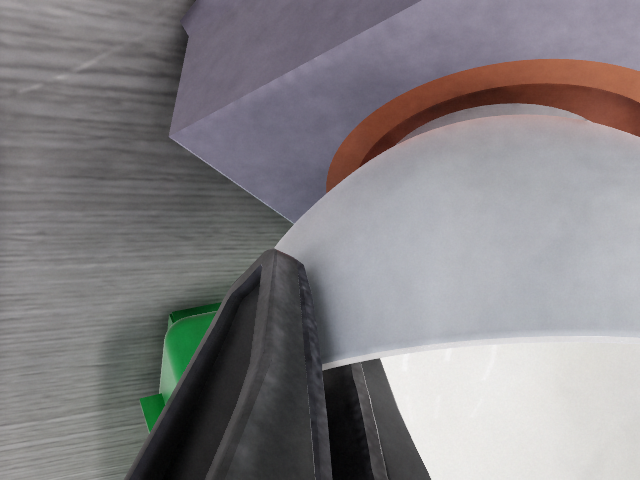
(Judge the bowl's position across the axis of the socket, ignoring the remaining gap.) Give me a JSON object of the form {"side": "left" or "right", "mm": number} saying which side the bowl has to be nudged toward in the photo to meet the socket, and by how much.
{"side": "right", "mm": 3.6}

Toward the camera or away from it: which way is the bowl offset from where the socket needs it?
Toward

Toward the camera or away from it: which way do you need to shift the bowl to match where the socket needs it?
Away
